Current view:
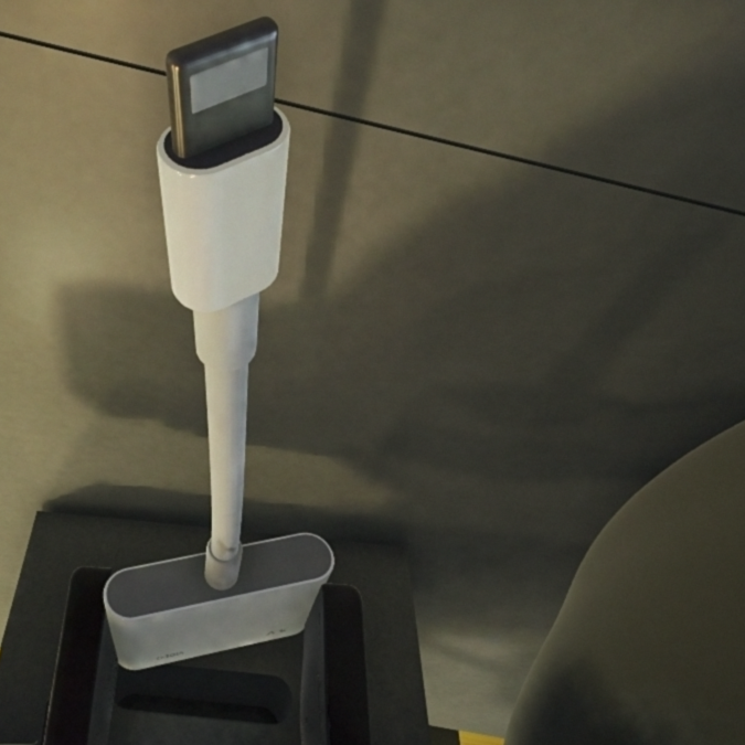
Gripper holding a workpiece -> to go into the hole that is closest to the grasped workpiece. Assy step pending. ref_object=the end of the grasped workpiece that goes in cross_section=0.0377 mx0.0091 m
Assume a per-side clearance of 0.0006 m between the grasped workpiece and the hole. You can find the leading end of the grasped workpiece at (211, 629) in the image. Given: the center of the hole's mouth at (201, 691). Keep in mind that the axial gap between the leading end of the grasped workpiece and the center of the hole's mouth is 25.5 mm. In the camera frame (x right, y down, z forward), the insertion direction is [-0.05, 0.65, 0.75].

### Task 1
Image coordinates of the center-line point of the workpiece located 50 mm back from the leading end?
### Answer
(232, 496)
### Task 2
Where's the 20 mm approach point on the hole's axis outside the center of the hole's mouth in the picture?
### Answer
(206, 656)
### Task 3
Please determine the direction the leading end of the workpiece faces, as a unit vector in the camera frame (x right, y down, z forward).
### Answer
[-0.04, 0.61, 0.79]
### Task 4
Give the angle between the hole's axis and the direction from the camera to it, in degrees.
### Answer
18.7°
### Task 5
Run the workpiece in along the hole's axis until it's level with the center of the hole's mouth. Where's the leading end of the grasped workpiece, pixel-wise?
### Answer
(204, 678)
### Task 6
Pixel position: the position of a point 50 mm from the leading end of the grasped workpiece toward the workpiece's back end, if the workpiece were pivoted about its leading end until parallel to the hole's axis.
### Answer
(235, 479)
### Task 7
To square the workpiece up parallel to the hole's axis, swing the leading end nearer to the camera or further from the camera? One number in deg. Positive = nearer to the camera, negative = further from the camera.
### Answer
3.2
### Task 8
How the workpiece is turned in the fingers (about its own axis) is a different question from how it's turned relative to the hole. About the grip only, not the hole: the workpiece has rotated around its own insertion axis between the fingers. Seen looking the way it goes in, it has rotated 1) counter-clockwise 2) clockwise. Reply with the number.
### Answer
1
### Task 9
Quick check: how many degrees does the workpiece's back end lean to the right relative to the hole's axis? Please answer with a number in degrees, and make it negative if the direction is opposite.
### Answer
0.0
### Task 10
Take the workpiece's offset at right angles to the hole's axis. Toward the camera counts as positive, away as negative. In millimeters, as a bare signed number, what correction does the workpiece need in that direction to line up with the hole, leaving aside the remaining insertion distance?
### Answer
3.0
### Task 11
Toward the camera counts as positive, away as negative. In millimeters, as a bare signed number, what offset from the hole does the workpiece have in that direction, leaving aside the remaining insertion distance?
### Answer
-3.0
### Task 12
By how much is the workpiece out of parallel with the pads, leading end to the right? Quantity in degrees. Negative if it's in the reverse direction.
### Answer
-0.7
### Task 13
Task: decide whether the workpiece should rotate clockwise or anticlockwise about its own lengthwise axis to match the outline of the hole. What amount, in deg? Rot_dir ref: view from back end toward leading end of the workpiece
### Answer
clockwise, 18.1°
